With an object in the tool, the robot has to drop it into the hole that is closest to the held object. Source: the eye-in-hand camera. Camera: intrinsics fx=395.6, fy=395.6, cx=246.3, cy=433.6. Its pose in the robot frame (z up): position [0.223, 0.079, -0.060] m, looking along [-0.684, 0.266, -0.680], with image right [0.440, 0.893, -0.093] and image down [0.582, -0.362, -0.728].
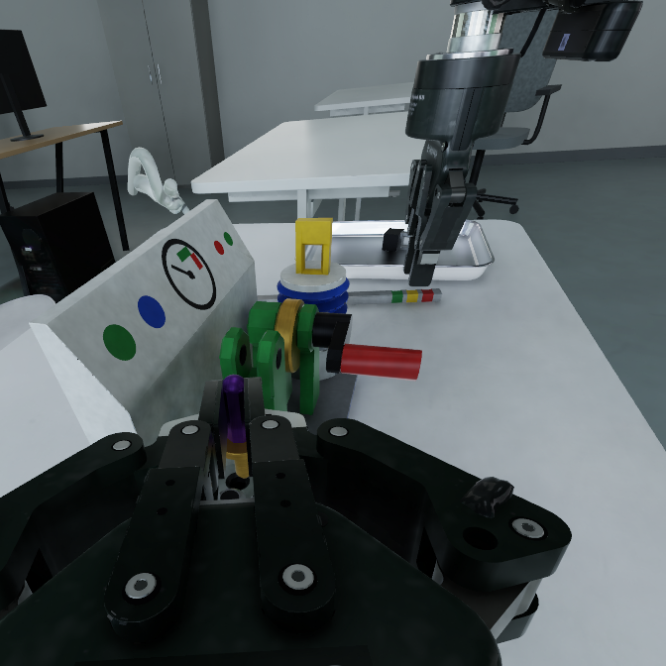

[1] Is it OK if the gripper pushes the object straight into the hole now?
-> No. Tilt the object's top 2 degrees farther from the camera, pivoting on its lower end. Move the object 4 mm left and 6 mm farther from the camera. Then push it straight in.
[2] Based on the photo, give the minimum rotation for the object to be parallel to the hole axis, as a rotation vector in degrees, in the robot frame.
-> [0, -2, 0]
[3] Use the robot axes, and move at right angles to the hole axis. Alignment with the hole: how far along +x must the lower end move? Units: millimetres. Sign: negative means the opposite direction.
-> -7
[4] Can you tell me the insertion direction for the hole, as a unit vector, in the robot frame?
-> [0.00, 0.00, -1.00]
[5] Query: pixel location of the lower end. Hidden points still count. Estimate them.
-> (244, 474)
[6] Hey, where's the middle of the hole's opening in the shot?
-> (237, 481)
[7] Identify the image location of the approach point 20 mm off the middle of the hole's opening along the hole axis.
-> (233, 454)
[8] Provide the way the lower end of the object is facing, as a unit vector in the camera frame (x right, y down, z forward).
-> [0.07, 0.71, 0.70]
